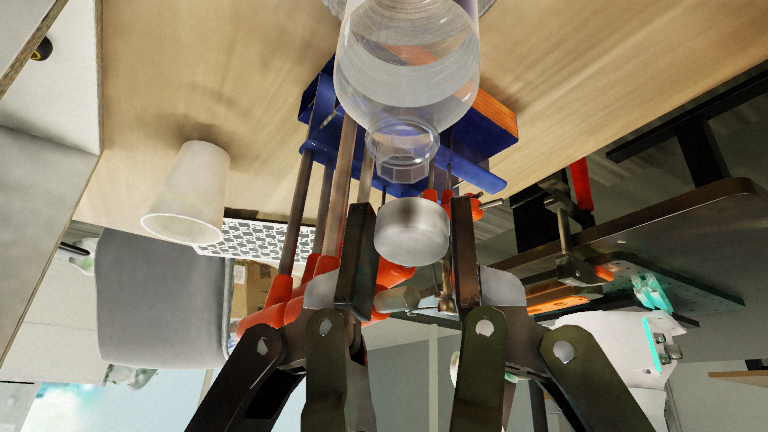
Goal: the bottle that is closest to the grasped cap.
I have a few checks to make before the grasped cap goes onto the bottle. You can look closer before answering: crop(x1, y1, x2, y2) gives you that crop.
crop(320, 110, 490, 280)
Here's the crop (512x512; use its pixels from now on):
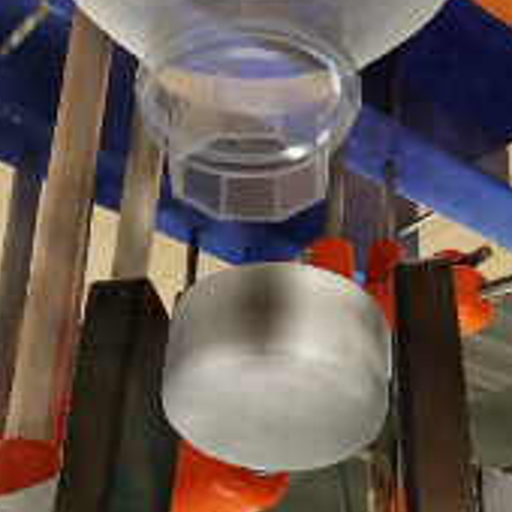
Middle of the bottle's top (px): [249, 179]
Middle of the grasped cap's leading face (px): [278, 334]
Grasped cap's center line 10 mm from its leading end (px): [273, 404]
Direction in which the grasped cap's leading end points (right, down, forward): [0.10, -0.79, 0.60]
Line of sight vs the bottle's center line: 56°
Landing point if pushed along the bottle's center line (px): [282, 179]
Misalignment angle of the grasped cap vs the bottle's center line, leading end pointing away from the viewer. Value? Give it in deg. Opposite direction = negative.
10
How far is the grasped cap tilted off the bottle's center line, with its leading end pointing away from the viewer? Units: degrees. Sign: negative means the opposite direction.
10
